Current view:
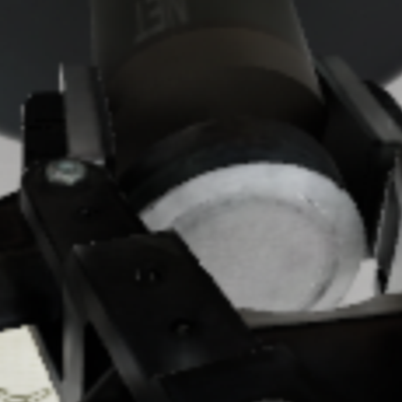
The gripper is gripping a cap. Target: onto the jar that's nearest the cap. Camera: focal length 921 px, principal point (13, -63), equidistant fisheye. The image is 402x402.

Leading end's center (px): (223, 220)
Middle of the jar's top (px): (216, 155)
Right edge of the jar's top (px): (333, 130)
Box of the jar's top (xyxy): [97, 67, 331, 229]
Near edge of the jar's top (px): (200, 68)
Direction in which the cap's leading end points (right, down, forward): [-0.01, -0.37, 0.93]
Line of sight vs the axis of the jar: 48°
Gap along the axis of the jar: 11.6 mm
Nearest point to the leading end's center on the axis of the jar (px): (225, 206)
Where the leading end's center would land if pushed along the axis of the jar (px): (214, 168)

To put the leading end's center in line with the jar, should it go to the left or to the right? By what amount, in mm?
Right, 0.8 mm

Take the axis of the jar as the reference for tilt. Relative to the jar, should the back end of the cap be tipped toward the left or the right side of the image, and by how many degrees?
Toward the left side, 5 degrees

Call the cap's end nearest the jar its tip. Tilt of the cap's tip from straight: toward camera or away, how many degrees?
Away, 10°

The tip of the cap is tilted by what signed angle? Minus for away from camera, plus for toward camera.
-10°

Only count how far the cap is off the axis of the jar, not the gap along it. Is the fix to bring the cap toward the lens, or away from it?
Toward the lens, 3.4 mm.

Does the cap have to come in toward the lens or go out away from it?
in

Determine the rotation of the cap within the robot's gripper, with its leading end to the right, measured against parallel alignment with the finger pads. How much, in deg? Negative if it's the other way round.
-1
